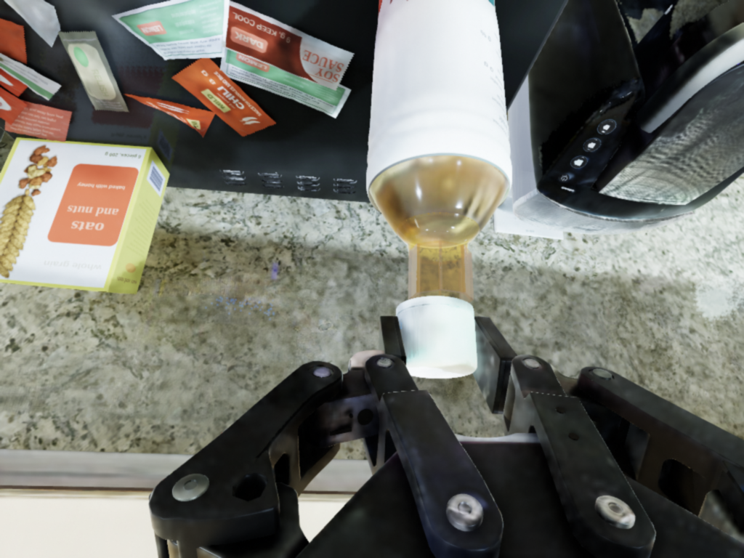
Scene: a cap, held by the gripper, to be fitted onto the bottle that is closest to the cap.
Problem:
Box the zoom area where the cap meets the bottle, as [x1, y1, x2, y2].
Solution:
[360, 260, 500, 400]
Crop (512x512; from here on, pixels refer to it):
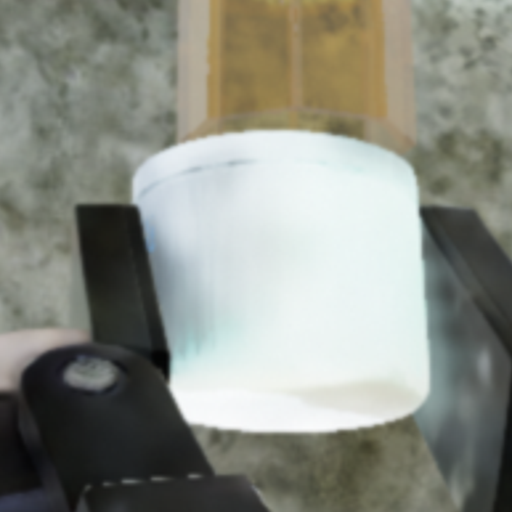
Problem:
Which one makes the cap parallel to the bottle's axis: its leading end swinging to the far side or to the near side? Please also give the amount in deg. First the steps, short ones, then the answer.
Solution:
If it were straight, the cap would be seen about 74° from end-on
It's seen about 68° from end-on
Its back end leans 74 - 68 = 6° to the near side, so its leading end points to the far side
=> 6 degrees to the near side
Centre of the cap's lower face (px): (272,184)
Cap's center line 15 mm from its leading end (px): (273,313)
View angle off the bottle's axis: 72 degrees
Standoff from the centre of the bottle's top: 4.6 mm
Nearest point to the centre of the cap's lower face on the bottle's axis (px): (295,185)
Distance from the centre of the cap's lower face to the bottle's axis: 2.7 mm
